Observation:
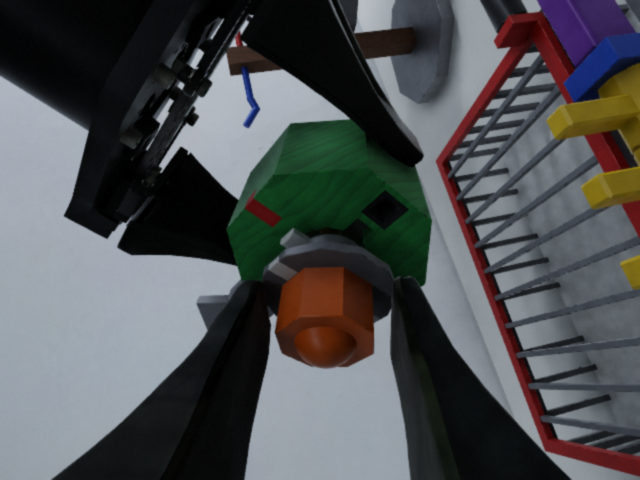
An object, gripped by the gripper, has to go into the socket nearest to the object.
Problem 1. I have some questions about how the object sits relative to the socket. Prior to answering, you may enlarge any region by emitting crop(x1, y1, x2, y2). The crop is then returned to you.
crop(170, 130, 460, 420)
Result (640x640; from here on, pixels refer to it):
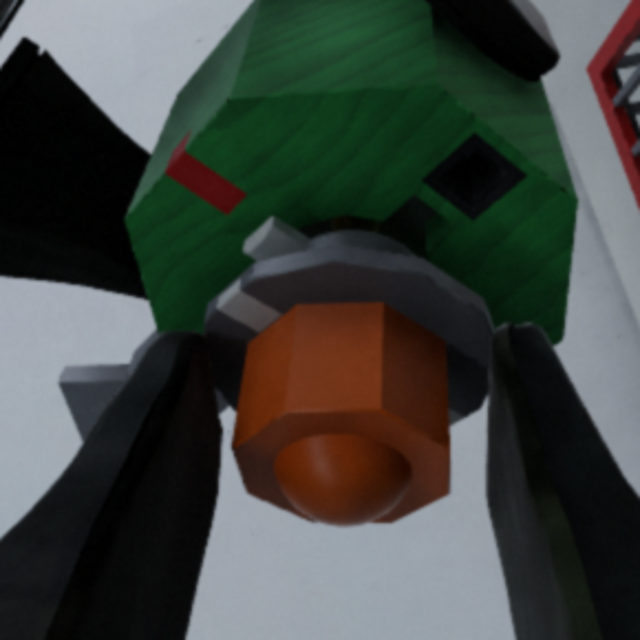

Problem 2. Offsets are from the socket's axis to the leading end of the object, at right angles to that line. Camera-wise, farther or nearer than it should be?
Nearer

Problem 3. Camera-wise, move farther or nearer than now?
Farther

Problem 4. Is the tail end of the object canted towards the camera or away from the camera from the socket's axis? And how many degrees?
7 degrees away

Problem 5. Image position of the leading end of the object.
(353, 280)

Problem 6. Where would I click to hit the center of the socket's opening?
(352, 282)

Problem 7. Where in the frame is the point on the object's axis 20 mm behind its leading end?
(347, 391)

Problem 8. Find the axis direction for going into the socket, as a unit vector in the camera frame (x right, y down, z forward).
[0.05, -0.61, 0.79]

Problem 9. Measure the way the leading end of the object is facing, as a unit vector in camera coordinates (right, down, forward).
[0.06, -0.70, 0.71]

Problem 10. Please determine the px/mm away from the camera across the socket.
5.0

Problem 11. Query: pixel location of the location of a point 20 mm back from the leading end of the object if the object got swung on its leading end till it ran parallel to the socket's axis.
(349, 379)

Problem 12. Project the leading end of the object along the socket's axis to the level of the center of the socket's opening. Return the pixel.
(354, 265)
